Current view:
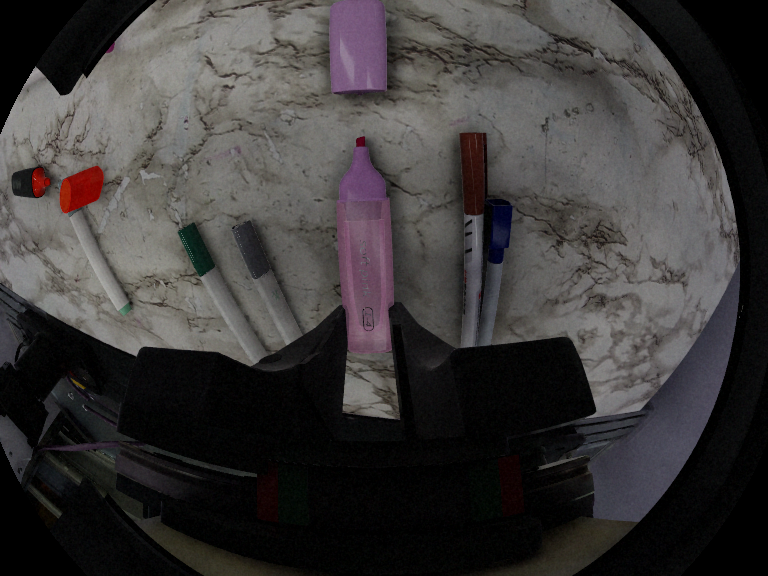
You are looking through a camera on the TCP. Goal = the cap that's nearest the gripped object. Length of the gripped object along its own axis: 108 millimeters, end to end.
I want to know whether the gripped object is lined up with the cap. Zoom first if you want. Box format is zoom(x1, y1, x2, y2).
zoom(280, 50, 440, 210)
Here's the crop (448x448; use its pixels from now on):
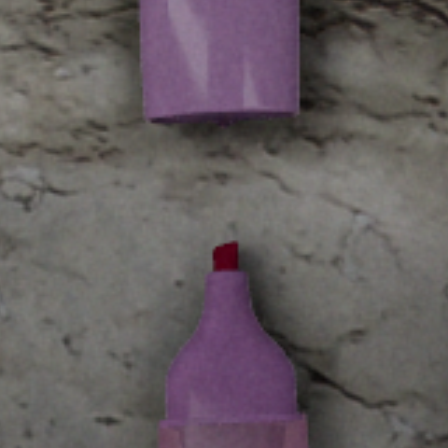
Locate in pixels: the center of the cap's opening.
(222, 116)
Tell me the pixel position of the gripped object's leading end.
(225, 241)
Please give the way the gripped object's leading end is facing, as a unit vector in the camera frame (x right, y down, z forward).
[-0.04, -0.95, -0.30]
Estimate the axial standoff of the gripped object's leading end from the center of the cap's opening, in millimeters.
21.1 mm
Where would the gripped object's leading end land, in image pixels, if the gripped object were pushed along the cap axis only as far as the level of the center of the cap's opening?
(221, 120)
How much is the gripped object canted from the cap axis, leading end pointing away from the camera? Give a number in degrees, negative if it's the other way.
16
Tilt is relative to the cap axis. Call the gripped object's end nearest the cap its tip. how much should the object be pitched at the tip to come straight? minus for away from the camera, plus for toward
+16°
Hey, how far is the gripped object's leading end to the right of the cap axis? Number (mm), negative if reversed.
-0.2
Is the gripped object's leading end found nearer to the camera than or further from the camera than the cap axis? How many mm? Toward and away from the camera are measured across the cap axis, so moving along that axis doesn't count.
Hard to tell from this view: somewhere between 0.0 mm and 20.0 mm further. A closer look or another angle would help.
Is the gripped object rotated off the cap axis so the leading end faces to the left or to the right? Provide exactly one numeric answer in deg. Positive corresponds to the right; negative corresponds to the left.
0
